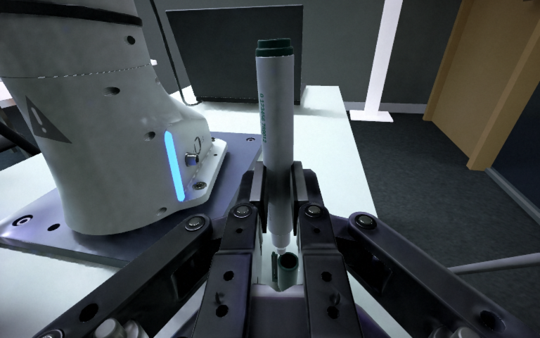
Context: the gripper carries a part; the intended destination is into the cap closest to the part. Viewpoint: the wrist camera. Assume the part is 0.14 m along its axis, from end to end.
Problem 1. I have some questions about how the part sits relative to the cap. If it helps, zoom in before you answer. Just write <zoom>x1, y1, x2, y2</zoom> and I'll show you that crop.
<zoom>240, 210, 340, 310</zoom>
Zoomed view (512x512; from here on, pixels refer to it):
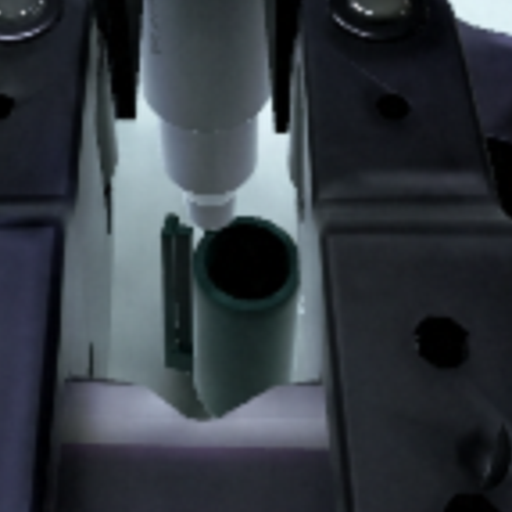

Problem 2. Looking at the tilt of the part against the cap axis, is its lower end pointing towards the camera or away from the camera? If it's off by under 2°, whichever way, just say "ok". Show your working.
If it were straight, the part would be seen about 37° from end-on
It's seen about 37° from end-on
Its upper end leans 37 - 37 = 0°
Answer: ok

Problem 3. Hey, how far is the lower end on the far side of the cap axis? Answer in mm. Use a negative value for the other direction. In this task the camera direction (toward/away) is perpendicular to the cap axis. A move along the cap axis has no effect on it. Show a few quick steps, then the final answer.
Lower end at [211, 228], cap at [247, 261]
Gap along the axis ≈ 16.5 mm
Pushed straight in, it lands at [212, 297]
Its miss has a component of 37.3 px towards the camera
Scale that way ≈ 5.71 px/mm
Offset = 37.3 / 5.71 = 6.5 mm
Answer: -6.5
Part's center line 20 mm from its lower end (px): [208, 134]
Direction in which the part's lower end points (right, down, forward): [0.05, 0.85, 0.52]
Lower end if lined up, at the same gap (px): [248, 192]
